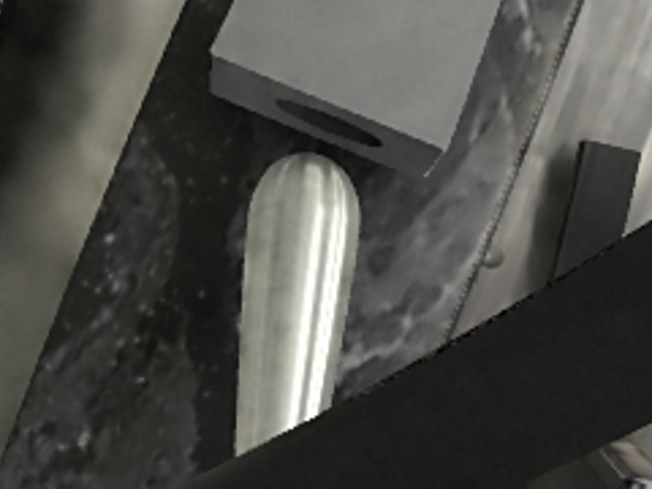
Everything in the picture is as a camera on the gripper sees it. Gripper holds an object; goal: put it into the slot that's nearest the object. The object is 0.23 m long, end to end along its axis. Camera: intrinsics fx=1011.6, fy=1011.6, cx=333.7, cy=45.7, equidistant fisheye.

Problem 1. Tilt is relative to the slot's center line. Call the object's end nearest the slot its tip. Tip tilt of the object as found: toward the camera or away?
As found, the tip is tilted 10° away from the camera.
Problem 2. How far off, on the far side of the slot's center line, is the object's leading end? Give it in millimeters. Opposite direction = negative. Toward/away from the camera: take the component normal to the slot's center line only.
-2
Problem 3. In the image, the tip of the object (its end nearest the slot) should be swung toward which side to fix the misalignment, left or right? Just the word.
right
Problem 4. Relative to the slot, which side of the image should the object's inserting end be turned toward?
Right
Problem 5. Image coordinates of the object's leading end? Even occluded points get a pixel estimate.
[311, 153]
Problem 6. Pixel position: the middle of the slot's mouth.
[328, 123]
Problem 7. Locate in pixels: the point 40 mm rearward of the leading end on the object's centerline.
[289, 361]
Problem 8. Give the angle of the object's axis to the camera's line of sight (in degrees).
65°
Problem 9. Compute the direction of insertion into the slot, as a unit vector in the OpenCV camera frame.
[0.36, -0.85, 0.38]
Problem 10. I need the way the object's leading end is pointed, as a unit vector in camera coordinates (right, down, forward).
[0.09, -0.85, 0.52]
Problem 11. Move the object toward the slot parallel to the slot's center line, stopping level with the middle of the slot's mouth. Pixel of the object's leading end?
[326, 118]
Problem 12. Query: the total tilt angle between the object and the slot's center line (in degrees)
18°
